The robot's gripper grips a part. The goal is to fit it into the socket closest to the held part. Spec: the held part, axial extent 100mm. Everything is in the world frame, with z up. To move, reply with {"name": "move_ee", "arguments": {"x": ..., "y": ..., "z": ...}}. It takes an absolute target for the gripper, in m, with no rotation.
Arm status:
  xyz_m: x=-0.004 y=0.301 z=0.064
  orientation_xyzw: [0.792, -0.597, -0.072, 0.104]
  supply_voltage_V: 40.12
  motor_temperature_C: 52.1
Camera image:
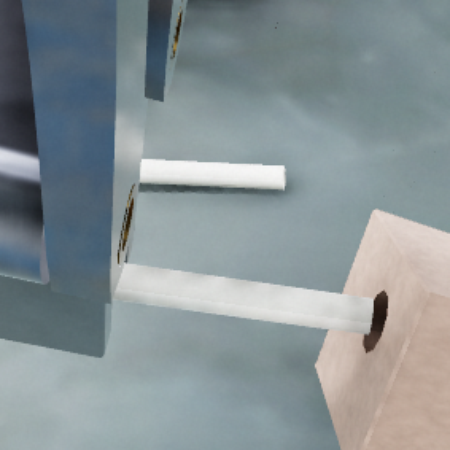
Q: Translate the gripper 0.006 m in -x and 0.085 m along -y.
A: {"name": "move_ee", "arguments": {"x": -0.010, "y": 0.216, "z": 0.064}}
